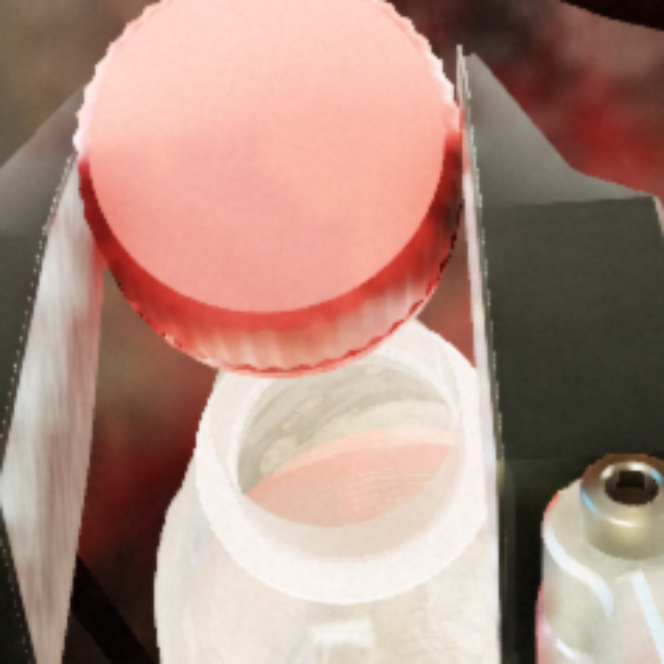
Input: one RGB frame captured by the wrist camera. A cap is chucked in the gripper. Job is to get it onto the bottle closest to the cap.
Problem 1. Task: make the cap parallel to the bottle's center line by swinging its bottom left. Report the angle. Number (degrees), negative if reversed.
-1
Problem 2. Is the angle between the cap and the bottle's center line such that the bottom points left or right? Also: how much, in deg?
1 deg left
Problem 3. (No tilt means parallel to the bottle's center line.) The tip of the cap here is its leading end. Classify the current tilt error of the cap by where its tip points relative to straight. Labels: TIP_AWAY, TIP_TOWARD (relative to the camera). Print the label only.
TIP_AWAY
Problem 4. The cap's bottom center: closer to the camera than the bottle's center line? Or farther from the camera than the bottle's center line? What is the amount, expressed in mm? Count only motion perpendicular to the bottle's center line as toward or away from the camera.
4 mm farther
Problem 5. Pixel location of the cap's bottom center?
(279, 202)
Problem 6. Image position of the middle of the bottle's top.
(345, 448)
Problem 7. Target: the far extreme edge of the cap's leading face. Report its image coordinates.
(233, 43)
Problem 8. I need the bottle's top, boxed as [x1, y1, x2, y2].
[194, 310, 500, 599]
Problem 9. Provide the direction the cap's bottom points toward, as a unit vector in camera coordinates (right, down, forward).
[0.06, 0.32, 0.95]
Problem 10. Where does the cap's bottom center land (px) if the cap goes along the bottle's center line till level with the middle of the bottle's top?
(341, 414)
